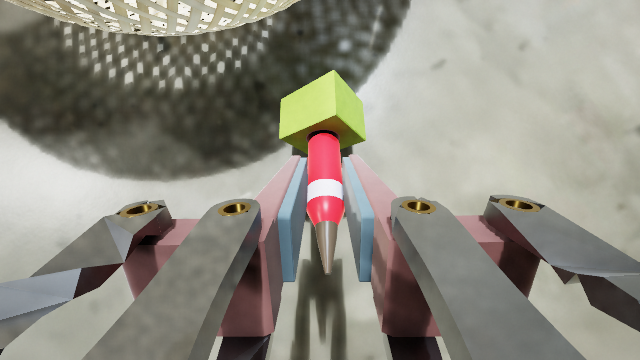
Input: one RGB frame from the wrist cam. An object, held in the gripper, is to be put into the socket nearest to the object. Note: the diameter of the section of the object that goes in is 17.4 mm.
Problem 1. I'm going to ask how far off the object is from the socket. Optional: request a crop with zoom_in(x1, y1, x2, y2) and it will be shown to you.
zoom_in(220, 100, 400, 280)
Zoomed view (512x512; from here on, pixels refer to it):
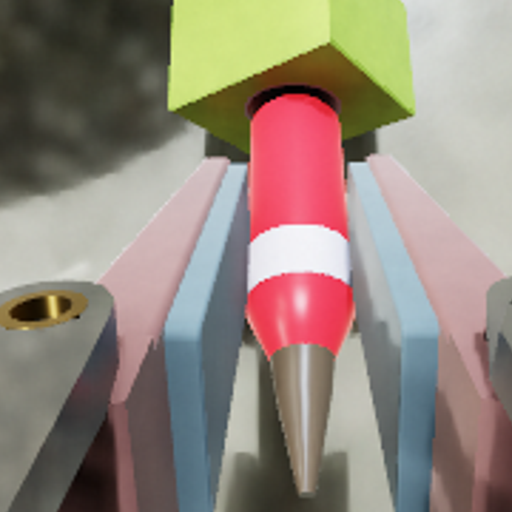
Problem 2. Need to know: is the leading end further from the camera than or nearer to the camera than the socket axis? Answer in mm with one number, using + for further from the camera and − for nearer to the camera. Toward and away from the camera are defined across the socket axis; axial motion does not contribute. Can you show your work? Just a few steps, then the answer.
Leading end at (294, 123), socket at (292, 109)
Gap along the axis ≈ 3.4 mm
Pushed straight in, it lands at (294, 108)
Its miss has a component of 1.4 px nearer to the camera
Scale that way ≈ 2.52 px/mm
Offset = 1.4 / 2.52 = 0.6 mm
So: -0.6
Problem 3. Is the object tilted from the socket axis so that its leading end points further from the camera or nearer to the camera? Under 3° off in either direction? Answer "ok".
Further
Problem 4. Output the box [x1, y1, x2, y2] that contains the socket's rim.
[247, 85, 337, 130]
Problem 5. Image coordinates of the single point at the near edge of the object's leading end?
(294, 89)
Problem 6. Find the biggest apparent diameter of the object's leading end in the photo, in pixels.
85
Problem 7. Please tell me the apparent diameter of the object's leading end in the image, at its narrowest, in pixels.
62
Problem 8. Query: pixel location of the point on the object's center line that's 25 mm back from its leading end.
(298, 220)
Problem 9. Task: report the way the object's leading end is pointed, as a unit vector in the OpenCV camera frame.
[-0.01, -0.78, 0.62]
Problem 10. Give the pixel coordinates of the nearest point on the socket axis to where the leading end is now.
(293, 124)
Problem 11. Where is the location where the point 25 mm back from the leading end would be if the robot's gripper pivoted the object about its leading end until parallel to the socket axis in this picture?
(297, 241)
